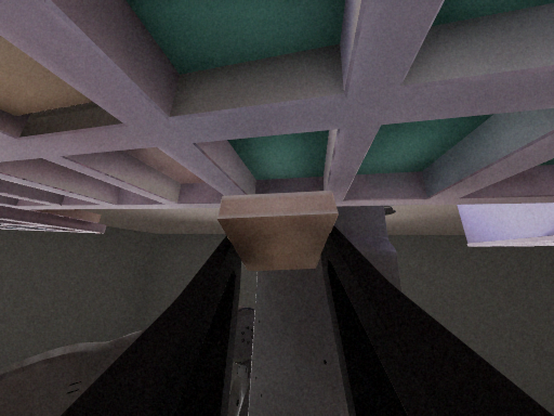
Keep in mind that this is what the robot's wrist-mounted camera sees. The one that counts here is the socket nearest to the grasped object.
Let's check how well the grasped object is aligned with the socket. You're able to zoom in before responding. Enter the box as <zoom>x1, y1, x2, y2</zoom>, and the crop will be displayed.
<zoom>120, 90, 400, 370</zoom>
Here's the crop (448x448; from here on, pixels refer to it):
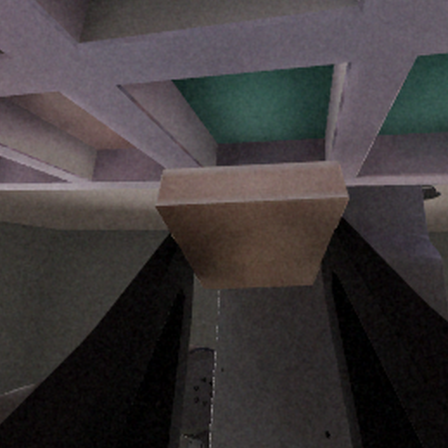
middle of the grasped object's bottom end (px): [254, 224]
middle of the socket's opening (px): [254, 144]
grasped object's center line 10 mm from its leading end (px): [255, 257]
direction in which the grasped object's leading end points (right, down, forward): [-0.02, -0.80, 0.59]
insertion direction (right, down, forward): [0.04, -0.96, 0.27]
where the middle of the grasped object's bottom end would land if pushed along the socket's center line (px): [256, 160]
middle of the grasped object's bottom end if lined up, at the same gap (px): [251, 217]
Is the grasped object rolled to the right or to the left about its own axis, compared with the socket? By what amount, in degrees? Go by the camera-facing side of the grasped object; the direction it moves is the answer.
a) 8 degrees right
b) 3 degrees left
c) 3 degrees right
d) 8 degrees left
a
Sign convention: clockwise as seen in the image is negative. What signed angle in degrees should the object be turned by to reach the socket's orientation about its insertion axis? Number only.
8
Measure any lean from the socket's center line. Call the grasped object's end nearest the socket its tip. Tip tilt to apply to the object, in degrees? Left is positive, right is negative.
-3°
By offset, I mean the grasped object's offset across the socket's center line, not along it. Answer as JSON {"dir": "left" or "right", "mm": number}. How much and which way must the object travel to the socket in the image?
{"dir": "left", "mm": 1}
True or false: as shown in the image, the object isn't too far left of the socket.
True
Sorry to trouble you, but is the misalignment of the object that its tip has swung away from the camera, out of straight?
Yes
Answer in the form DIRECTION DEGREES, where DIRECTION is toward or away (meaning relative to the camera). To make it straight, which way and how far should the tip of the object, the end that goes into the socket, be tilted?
toward 21
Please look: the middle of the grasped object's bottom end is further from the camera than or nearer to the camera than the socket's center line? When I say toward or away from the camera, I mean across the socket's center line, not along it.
further
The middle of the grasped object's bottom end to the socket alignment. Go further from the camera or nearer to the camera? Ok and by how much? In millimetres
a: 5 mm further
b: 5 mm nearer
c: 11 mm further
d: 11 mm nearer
d
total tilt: 21 degrees
